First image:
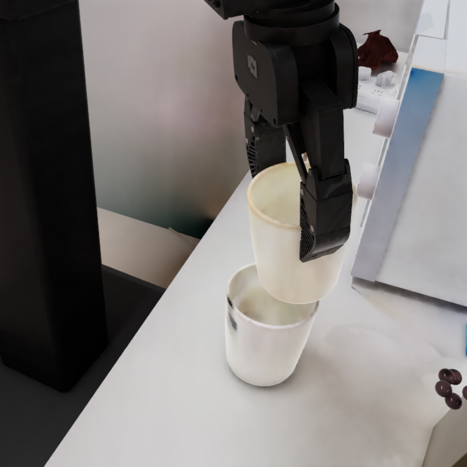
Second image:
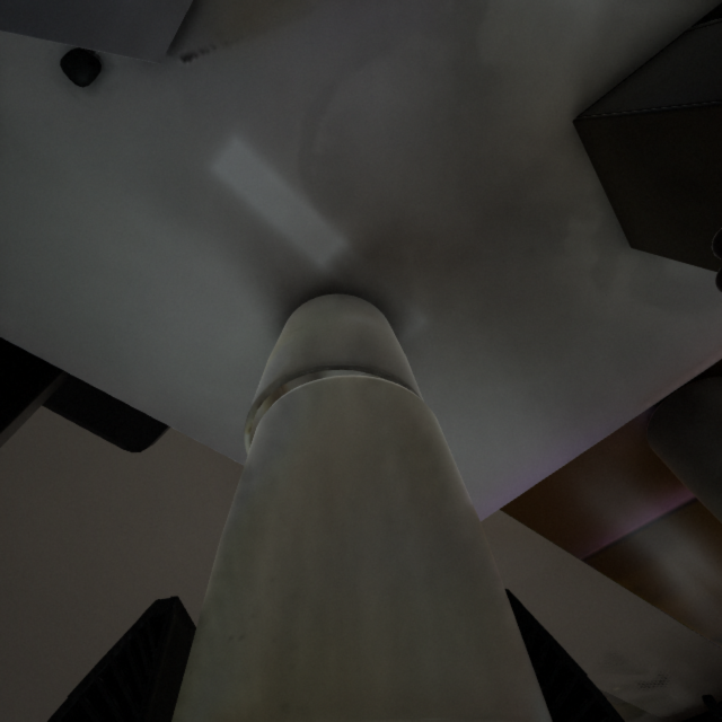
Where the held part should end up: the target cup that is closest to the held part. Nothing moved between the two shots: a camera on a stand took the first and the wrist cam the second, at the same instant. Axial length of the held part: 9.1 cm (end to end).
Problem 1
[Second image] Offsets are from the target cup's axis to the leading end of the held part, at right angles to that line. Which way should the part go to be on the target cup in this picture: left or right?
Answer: left
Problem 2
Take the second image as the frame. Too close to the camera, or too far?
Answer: Too close.
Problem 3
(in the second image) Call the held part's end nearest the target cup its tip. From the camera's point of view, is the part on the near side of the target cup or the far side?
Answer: The near side.
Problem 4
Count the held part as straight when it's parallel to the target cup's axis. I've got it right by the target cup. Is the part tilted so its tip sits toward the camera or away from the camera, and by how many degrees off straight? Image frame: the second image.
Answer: Tip toward the camera, 8°
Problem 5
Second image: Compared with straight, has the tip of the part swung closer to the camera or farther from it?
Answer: closer
